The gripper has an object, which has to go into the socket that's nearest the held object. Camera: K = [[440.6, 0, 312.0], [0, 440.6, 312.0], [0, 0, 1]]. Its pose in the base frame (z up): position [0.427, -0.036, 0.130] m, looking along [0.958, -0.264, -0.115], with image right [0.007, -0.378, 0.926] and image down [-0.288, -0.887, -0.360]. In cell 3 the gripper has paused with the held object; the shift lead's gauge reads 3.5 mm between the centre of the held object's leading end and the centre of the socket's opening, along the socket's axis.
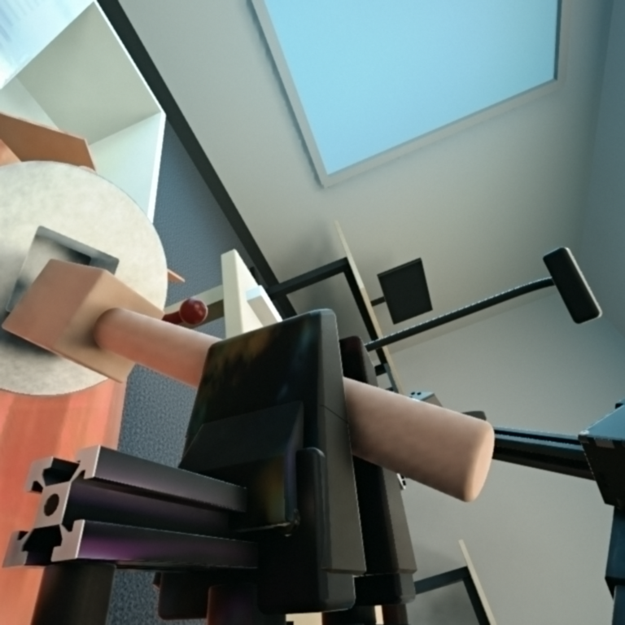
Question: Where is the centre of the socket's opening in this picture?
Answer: [67, 282]
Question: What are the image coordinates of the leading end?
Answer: [60, 311]
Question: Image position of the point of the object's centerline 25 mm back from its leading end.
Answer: [100, 324]
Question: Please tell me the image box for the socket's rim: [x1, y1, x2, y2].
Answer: [4, 224, 120, 334]
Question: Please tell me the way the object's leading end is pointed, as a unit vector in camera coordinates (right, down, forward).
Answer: [-0.81, -0.17, 0.56]
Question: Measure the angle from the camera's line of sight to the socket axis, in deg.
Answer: 23
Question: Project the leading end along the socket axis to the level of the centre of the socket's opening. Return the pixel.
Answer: [56, 309]
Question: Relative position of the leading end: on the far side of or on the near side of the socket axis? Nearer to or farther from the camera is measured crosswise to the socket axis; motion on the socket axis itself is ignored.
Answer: near side
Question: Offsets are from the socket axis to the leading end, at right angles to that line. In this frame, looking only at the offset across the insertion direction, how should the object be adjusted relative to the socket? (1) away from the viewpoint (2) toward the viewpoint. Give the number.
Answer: 1
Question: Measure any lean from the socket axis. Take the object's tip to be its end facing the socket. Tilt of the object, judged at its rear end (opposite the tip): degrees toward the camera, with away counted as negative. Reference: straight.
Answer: -4°
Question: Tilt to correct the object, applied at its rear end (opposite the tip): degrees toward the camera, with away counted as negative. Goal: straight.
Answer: 4°
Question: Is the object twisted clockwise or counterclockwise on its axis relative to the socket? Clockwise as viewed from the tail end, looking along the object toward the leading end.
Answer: clockwise
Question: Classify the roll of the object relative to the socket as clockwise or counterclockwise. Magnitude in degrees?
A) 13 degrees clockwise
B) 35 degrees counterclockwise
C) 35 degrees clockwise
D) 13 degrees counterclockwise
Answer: A
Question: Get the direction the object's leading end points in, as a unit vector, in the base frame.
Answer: [0.57, 0.31, -0.76]
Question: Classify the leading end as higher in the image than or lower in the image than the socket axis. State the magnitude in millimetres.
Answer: 10.1 mm lower
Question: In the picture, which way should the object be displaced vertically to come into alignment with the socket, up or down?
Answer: Up
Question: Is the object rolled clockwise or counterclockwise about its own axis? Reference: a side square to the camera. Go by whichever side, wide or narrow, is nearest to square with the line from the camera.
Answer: clockwise
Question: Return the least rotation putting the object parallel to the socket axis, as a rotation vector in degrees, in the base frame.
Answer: [-3, -1, -3]
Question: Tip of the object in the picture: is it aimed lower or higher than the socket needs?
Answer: higher
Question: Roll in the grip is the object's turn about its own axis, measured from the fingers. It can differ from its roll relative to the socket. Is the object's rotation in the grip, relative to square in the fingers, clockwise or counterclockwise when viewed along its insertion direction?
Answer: Clockwise
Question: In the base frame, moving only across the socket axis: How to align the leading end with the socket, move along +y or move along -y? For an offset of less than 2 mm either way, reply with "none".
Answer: +y
